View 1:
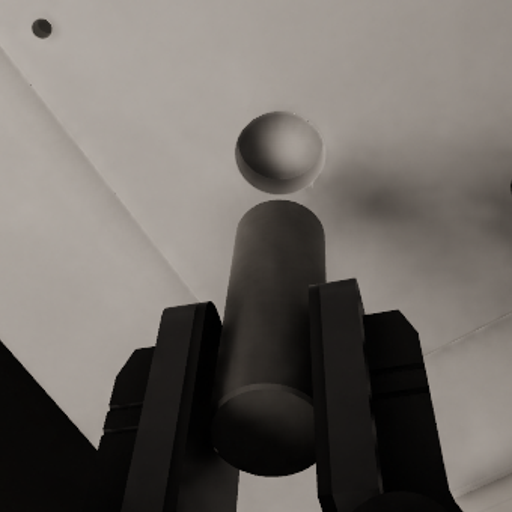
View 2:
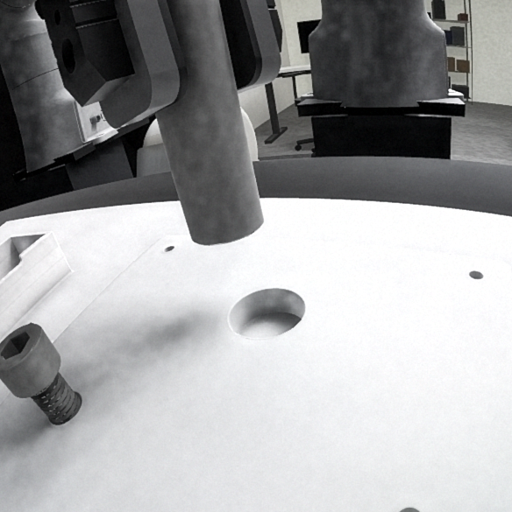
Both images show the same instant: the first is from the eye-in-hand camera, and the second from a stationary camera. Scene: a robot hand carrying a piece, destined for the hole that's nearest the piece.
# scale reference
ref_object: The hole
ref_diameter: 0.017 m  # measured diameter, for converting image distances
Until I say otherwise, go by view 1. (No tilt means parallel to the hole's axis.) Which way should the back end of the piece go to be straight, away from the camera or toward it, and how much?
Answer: Toward the camera, 4 degrees.
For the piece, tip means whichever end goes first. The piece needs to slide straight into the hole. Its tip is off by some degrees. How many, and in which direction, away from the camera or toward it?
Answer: 4 degrees, toward the camera.
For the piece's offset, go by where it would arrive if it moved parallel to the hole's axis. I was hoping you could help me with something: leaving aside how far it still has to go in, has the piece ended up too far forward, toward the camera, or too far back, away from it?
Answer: back
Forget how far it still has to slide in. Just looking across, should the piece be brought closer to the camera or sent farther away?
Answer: closer
